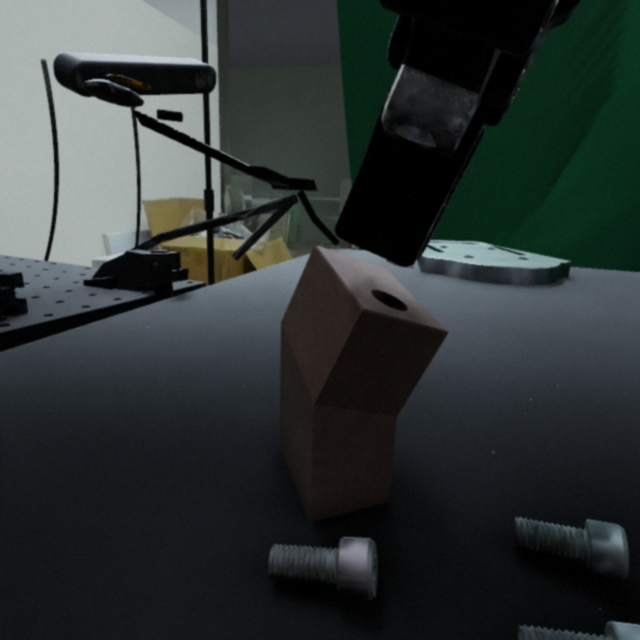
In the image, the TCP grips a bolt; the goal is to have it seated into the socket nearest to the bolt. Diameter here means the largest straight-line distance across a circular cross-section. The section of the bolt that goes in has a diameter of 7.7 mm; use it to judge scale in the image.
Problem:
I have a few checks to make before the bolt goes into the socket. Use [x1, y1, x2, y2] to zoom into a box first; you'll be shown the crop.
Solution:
[340, 230, 440, 330]
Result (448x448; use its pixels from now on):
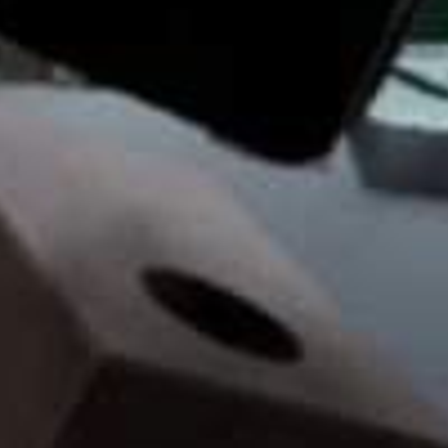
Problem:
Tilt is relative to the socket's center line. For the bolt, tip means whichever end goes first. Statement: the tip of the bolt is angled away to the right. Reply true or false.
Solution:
true
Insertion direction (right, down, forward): [-0.39, 0.84, 0.38]
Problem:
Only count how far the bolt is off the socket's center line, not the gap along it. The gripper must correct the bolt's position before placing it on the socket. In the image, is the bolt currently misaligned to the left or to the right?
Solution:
To the left
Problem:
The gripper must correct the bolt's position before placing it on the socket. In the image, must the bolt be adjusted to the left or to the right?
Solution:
To the right
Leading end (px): (269, 151)
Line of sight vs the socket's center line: 74 deg
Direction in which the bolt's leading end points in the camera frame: [-0.23, 0.91, 0.33]
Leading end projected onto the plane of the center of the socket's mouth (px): (198, 286)
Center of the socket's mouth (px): (221, 313)
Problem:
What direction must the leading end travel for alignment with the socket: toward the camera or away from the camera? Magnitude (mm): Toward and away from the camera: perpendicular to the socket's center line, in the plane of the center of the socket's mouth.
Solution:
Toward, 3.1 mm
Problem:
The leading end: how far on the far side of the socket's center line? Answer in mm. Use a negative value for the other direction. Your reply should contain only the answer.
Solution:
3.1
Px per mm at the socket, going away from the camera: 4.6
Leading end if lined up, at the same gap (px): (294, 176)
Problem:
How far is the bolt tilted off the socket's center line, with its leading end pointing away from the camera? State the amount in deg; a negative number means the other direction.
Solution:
-1
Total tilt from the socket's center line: 11 deg
